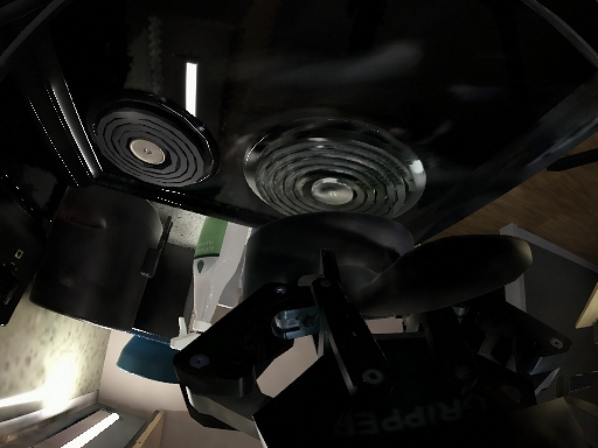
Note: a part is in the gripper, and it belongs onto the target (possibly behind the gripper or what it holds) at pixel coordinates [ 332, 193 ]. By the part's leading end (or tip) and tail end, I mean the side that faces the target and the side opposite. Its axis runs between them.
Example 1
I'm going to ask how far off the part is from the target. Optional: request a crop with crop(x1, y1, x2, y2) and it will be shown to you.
crop(250, 60, 510, 320)
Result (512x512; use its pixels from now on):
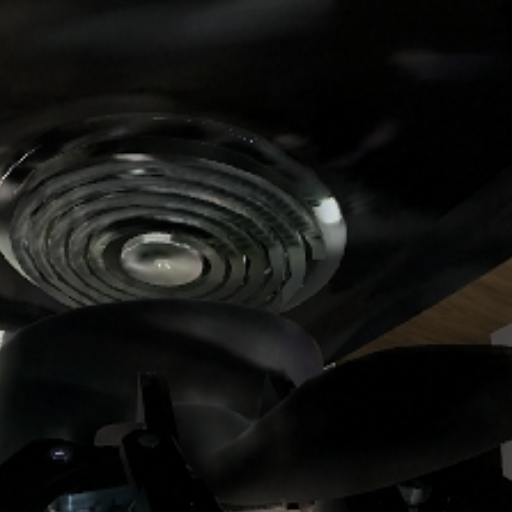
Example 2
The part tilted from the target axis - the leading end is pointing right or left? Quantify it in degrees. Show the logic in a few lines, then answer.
Leading end at (157,356)
10 mm back along its center line: (157,372)
If it were straight, that would be at (155,372)
The difference has a component of 2.4 px right
At about 1.76 px/mm, that's 2.4 / 1.76 = 1.4 mm
Its tail end leans asin(1.4 / 10) = 8° that way, so its leading end points left
Answer: left, 8°
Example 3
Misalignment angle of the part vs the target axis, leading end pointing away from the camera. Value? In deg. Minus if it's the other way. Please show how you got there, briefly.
If it were straight, the part would be seen about 67° from end-on
It's seen about 72° from end-on
Its tail end leans 72 - 67 = 5° away from the camera, so its leading end points towards the camera
Answer: -5
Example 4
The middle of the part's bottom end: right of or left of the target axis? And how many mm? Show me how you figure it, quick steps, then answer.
Leading end at (157,356), target at (163,263)
Gap along the axis ≈ 52.2 mm
Pushed straight on, it lands at (166,277)
Its miss has a component of 5.0 px right
Scale that way ≈ 1.66 px/mm
Offset = 5.0 / 1.66 = 3.0 mm
Answer: right, 3.0 mm
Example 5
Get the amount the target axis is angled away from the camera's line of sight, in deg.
58°
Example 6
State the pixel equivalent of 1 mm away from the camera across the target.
0.9
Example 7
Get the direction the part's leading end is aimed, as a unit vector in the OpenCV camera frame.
[0.01, -0.93, 0.37]
